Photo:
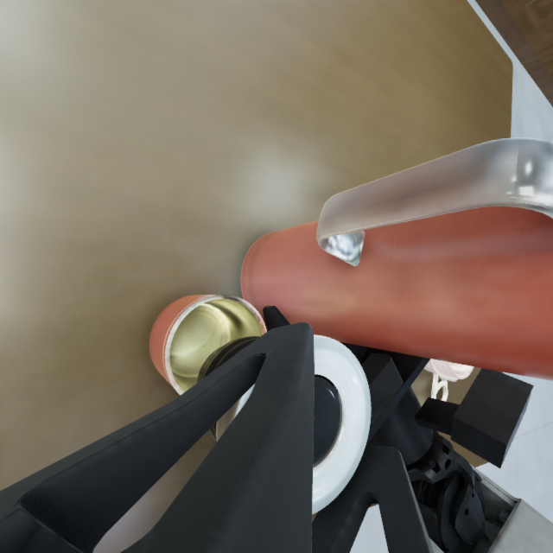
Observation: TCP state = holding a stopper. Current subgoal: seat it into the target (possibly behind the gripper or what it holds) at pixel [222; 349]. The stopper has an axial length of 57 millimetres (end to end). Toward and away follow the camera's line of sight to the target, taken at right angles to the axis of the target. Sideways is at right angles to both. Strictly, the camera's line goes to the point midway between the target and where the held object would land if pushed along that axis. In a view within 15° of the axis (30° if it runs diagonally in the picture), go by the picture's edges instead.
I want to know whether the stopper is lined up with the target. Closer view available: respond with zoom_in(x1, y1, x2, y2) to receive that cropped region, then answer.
zoom_in(0, 230, 290, 520)
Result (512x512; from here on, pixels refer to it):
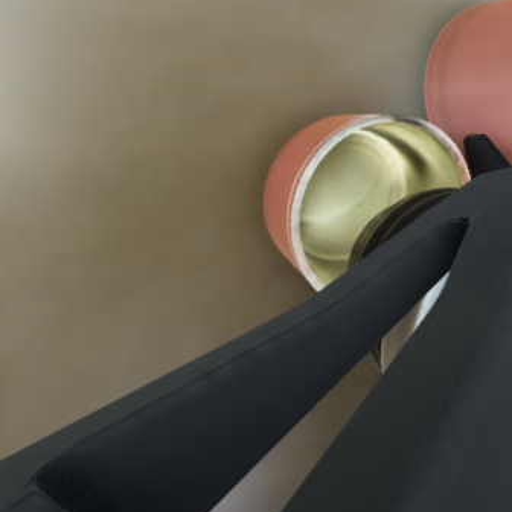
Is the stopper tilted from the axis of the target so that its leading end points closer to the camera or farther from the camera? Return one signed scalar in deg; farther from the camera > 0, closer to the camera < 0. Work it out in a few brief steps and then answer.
Leading end at x=407, y=264
10 mm back along its center line: x=425, y=274
If it were straight, that would be at x=425, y=274
The difference has a component of 0.5 px closer to the camera
At about 3.58 px/mm, that's 0.5 / 3.58 = 0.1 mm
Its back end leans asin(0.1 / 10) = 1° that way, so its leading end points farther from the camera
So: 1
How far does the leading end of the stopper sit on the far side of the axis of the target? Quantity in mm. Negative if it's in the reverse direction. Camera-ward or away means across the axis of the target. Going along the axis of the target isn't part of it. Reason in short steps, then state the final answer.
Leading end at x=407, y=264, target at x=391, y=211
Gap along the axis ≈ 39.9 mm
Pushed straight in, it lands at x=351, y=232
Its miss has a component of 26.3 px closer to the camera
Scale that way ≈ 2.84 px/mm
Offset = 26.3 / 2.84 = 9.3 mm
So: -9.3
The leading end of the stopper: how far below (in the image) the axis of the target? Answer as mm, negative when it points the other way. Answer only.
11.0
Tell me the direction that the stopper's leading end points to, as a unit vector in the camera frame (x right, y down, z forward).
[-0.55, 0.05, 0.83]
